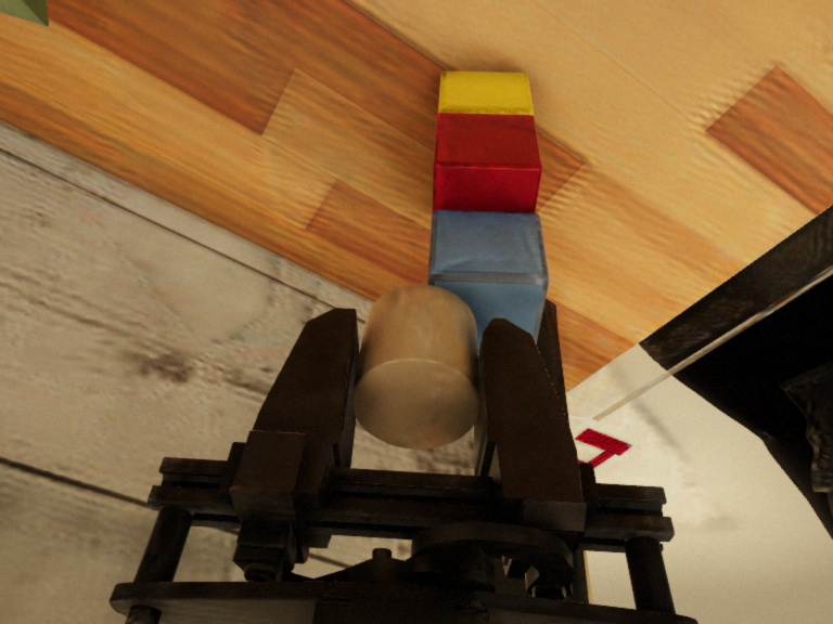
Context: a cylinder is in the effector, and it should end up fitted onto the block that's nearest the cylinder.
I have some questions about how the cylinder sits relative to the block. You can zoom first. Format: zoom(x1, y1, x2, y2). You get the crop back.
zoom(190, 170, 570, 550)
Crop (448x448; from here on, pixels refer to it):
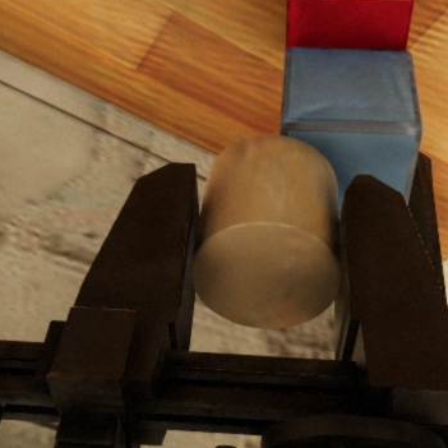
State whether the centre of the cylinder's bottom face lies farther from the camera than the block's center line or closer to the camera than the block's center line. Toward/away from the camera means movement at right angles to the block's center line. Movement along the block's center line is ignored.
Farther
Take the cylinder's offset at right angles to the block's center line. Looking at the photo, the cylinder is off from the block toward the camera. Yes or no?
No
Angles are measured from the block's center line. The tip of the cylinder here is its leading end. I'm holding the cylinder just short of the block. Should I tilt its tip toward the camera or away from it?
Toward the camera.
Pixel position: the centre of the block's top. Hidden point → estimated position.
(346, 175)
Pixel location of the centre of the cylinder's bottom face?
(272, 187)
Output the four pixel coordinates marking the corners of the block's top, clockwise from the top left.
(279, 123), (424, 129), (405, 221), (278, 215)
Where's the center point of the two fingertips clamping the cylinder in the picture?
(270, 200)
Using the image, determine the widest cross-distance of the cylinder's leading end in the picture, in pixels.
131 px
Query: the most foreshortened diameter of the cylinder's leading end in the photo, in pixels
102 px
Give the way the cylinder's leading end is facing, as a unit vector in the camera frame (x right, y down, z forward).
[0.05, -0.60, 0.80]
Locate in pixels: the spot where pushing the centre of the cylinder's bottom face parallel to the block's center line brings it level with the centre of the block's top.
(272, 179)
